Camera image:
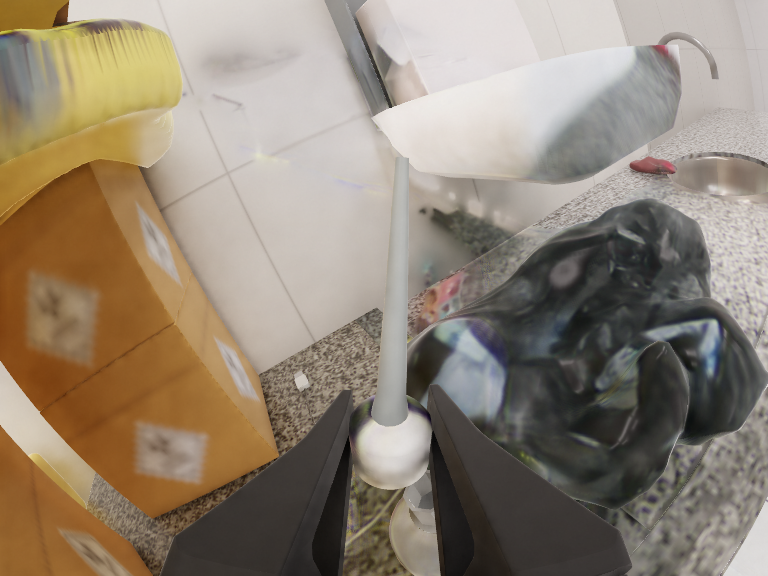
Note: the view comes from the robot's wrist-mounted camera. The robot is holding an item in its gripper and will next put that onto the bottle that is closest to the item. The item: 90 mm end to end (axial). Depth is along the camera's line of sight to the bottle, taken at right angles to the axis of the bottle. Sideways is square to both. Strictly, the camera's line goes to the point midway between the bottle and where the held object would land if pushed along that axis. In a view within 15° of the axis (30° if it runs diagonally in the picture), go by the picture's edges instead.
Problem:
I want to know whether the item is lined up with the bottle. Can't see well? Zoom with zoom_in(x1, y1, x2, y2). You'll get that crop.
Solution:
zoom_in(190, 296, 470, 576)
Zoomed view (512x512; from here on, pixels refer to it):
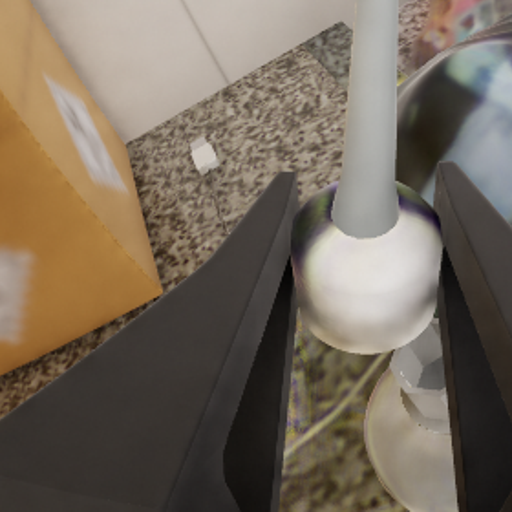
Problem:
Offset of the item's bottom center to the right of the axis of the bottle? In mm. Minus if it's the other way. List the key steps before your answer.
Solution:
Bottom at (367, 295), bottle at (434, 356)
Gap along the axis ≈ 27.5 mm
Pushed straight on, it lands at (411, 362)
Its miss has a component of 23.2 px left
Scale that way ≈ 4.77 px/mm
Offset = 23.2 / 4.77 = 4.9 mm
Answer: -4.9
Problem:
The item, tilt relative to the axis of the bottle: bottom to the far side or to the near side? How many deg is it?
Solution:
Far side, 8 degrees
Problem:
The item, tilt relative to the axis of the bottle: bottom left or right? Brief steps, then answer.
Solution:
Bottom at (367, 295)
50 mm back along its center line: (363, 75)
If it were straight, that would be at (243, 92)
The difference has a component of 110.8 px right
At about 7.51 px/mm, that's 110.8 / 7.51 = 14.8 mm
Its rear end leans asin(14.8 / 50) = 17° that way, so its bottom points left
Answer: Left
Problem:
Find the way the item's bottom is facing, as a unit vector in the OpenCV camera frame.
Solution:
[0.02, 0.88, 0.47]
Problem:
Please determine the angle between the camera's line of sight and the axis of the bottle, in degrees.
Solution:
32 degrees
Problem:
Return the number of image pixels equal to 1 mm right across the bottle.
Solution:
4.8
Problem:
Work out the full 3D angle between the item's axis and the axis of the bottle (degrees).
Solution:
19 degrees
